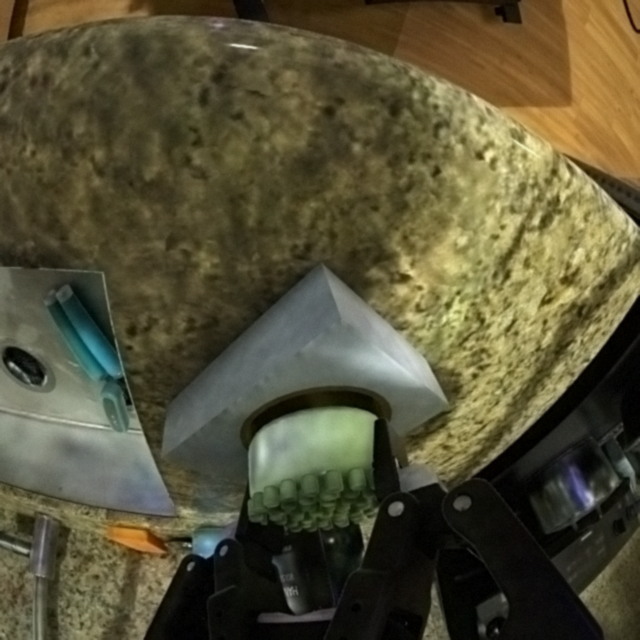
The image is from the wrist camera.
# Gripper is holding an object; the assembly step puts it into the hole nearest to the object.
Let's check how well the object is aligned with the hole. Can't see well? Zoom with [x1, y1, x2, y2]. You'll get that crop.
[180, 350, 460, 630]
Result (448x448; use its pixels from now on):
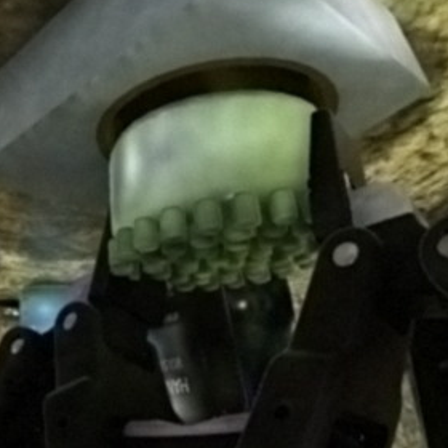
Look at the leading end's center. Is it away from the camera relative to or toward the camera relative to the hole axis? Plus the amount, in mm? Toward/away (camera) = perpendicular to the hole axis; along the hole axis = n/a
away, 2.5 mm
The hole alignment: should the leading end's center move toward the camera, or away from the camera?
toward
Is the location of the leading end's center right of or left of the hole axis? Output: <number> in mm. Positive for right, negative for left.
-0.5
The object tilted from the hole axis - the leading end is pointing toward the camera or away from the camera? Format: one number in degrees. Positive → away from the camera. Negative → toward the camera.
0
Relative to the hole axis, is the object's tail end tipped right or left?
left
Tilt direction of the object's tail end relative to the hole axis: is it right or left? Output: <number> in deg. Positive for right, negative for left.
-2
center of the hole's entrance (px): [220, 133]
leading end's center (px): [221, 145]
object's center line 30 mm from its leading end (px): [238, 246]
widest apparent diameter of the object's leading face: 211 px
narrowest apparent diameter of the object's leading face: 98 px
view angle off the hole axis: 61°
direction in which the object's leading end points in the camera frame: [-0.15, -0.64, 0.76]
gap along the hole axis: 2.5 mm
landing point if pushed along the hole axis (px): [219, 137]
